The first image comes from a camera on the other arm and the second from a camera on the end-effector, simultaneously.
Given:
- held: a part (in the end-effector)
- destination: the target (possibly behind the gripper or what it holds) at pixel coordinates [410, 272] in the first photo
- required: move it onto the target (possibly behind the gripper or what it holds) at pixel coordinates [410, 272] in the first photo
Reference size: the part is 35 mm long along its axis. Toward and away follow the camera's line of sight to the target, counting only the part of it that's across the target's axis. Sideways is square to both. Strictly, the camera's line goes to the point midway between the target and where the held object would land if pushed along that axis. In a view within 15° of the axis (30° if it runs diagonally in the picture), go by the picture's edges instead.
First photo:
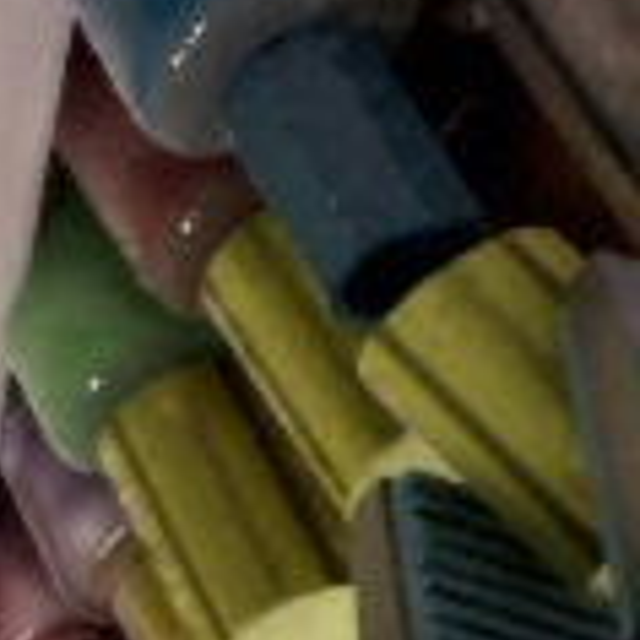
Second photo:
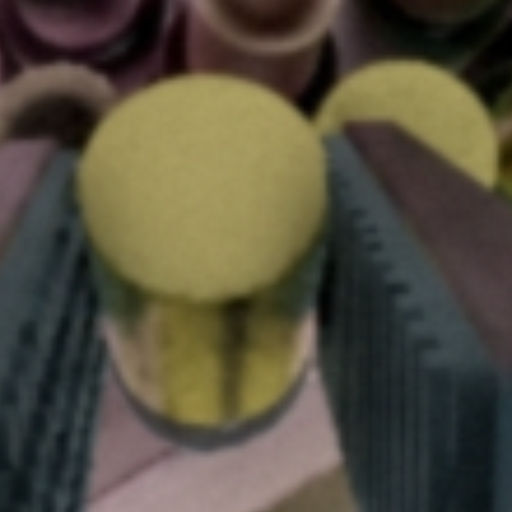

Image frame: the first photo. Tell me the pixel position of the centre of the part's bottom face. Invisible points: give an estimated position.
(454, 304)
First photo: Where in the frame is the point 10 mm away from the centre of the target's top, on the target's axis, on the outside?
(448, 335)
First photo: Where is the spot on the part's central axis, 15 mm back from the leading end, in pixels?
(552, 400)
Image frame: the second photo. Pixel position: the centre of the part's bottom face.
(209, 330)
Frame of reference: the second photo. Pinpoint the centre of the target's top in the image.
(213, 354)
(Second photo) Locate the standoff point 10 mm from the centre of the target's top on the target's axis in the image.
(214, 356)
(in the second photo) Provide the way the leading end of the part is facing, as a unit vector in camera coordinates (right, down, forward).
[-0.02, 0.25, 0.97]
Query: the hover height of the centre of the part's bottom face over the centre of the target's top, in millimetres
5.0 mm
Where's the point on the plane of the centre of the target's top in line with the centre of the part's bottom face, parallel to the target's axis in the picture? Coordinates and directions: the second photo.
(208, 330)
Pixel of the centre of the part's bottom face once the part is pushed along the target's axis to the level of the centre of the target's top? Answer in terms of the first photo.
(434, 272)
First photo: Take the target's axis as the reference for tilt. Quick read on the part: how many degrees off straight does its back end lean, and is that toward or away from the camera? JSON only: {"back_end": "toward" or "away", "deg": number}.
{"back_end": "away", "deg": 16}
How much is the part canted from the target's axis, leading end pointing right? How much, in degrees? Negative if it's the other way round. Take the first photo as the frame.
-11
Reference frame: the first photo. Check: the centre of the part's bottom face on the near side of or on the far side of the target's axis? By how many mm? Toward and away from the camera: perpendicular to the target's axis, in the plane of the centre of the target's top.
far side, 2.1 mm
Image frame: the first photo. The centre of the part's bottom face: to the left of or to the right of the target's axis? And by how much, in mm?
right, 1.8 mm
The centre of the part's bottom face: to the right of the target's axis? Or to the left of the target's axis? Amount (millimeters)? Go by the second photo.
left, 0.4 mm
